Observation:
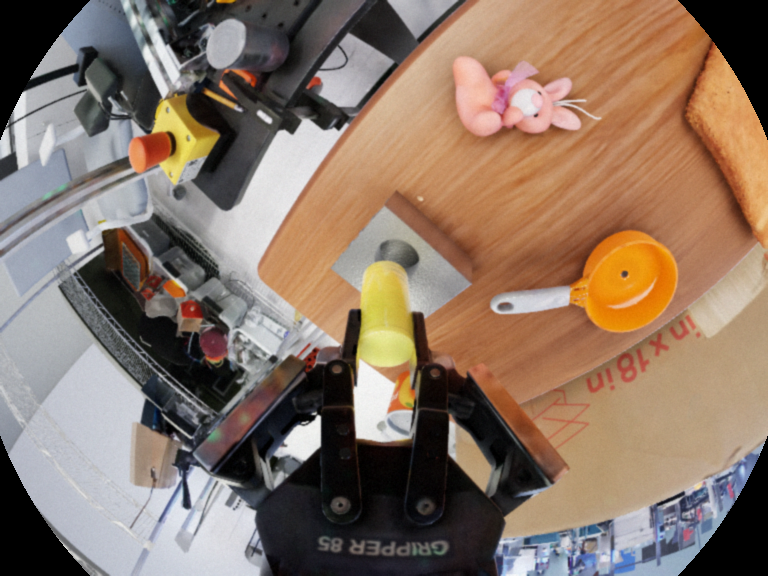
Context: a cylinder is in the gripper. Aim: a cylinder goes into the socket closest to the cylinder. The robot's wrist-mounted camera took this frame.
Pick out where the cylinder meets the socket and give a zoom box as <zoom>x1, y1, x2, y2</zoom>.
<zoom>290, 200, 460, 370</zoom>
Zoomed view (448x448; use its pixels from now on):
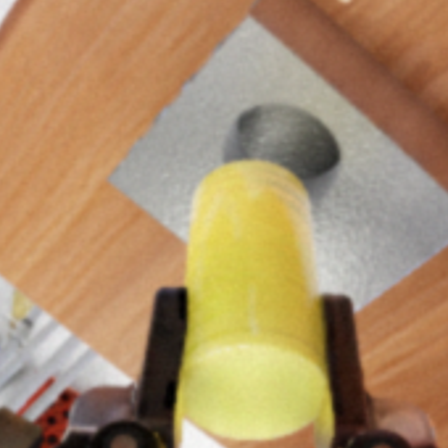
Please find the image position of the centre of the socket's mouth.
(280, 158)
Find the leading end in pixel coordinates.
(250, 207)
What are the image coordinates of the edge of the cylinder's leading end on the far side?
(232, 250)
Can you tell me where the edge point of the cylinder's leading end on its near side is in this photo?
(270, 161)
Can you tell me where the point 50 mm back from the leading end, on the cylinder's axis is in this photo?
(252, 358)
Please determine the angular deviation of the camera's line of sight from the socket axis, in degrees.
32 degrees
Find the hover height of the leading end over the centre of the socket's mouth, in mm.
17 mm
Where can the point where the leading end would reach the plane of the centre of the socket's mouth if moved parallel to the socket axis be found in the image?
(266, 174)
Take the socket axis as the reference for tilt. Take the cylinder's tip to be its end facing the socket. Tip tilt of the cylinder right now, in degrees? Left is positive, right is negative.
+15°
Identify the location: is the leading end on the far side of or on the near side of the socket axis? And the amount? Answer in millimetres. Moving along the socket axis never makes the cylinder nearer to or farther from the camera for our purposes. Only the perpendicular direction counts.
far side, 6 mm
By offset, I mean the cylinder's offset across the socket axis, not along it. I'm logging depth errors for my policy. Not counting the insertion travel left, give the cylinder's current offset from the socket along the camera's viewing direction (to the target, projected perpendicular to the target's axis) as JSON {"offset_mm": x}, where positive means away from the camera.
{"offset_mm": 6}
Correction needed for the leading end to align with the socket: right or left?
right
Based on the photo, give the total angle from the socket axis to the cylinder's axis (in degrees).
15 degrees
